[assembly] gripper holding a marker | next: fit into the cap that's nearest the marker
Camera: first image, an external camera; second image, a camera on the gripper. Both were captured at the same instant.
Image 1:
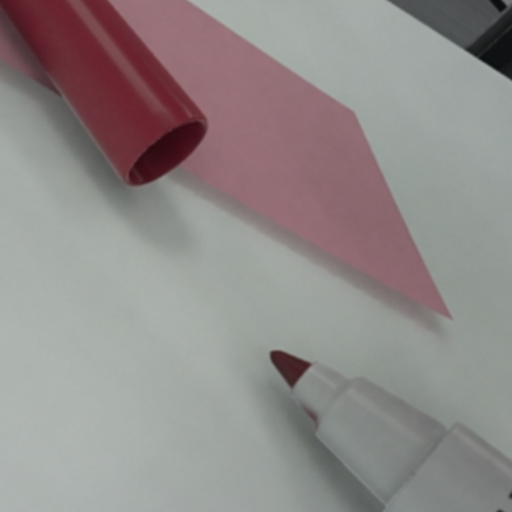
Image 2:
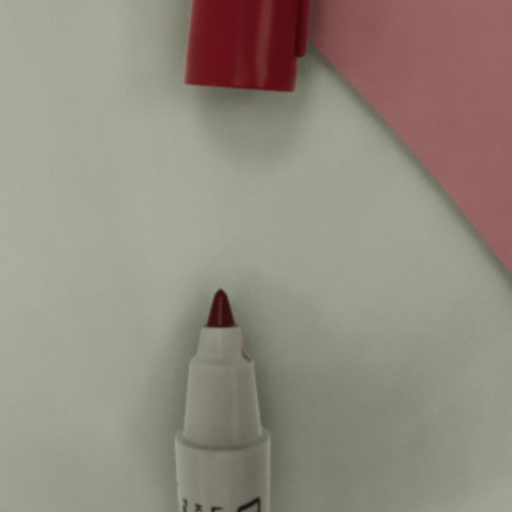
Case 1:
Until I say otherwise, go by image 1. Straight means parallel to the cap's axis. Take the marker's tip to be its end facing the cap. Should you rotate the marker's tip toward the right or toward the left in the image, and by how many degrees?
Toward the right, 15°
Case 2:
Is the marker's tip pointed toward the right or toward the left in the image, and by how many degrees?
Toward the left, 15°
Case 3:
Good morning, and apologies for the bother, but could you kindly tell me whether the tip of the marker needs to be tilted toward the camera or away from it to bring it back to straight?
Toward
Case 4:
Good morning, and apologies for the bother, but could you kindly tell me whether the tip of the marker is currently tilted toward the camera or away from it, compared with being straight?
Away
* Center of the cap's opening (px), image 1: (167, 153)
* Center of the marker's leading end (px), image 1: (269, 351)
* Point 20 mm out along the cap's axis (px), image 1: (247, 257)
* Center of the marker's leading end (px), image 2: (220, 288)
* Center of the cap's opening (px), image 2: (239, 88)
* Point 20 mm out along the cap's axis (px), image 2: (228, 224)
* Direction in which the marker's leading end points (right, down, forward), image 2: [0.00, -0.97, -0.22]
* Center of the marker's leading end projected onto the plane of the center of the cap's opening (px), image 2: (235, 88)
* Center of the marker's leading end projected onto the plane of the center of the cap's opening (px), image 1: (140, 180)
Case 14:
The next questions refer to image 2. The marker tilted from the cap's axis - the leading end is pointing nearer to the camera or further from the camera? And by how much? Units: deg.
Further, 15°
